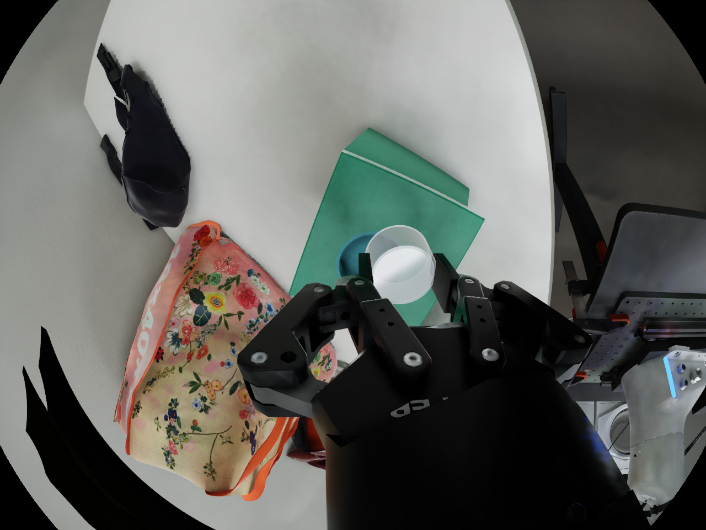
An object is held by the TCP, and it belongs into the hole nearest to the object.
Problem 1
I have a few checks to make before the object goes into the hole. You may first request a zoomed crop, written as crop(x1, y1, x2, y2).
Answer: crop(270, 140, 470, 340)
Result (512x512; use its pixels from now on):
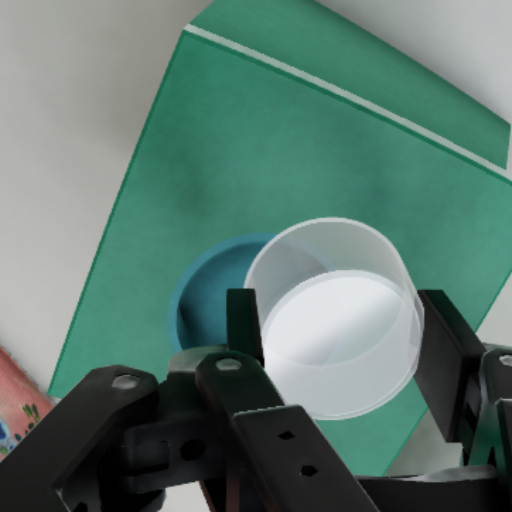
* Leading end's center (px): x=325, y=296
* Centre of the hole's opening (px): x=260, y=321
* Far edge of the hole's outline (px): x=277, y=392
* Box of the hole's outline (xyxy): [176, 241, 343, 393]
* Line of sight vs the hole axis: 27°
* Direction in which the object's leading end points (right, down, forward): [0.00, -0.49, 0.87]
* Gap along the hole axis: 4 mm
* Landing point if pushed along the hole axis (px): x=323, y=291
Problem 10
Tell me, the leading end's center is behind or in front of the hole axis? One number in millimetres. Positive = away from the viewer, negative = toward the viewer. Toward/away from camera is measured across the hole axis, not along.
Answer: -5
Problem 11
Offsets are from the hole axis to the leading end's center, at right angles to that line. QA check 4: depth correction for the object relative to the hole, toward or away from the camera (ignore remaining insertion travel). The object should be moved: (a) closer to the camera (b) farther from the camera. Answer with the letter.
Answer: b
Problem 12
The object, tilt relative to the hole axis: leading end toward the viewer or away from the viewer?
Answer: Toward
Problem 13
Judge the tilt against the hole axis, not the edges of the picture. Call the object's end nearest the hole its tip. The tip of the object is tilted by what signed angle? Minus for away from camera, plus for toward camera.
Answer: +3°
